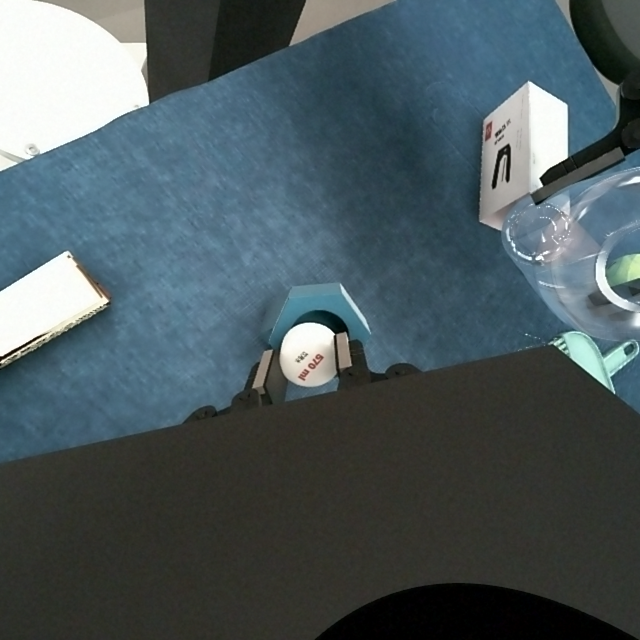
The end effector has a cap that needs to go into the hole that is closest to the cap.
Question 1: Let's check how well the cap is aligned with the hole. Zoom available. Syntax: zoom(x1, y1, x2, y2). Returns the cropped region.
zoom(220, 270, 370, 420)
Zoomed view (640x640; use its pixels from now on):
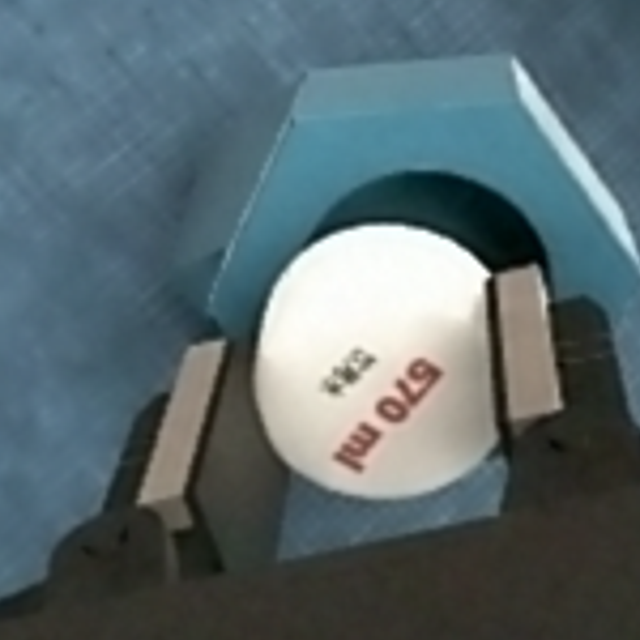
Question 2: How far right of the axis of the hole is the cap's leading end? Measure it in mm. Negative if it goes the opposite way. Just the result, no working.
-4.8
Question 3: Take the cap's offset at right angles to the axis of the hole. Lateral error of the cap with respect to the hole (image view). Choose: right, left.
Left
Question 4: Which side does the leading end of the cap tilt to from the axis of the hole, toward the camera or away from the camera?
Toward
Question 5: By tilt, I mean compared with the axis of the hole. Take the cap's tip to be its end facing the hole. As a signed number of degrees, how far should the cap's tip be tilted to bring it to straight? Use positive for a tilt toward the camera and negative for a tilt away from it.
-8°
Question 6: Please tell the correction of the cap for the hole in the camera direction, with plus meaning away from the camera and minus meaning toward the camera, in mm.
-4.4 mm
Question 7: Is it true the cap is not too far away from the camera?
No
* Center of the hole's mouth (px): [424, 293]
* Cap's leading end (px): [387, 331]
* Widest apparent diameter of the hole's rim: 259 px
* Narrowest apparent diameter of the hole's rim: 238 px
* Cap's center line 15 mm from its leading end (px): [382, 392]
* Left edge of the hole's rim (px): [294, 288]
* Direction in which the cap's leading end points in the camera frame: [0.01, -0.45, 0.89]
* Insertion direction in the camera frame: [0.00, -0.31, 0.95]
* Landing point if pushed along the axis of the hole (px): [387, 322]
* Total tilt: 8 deg
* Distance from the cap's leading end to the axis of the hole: 6.5 mm
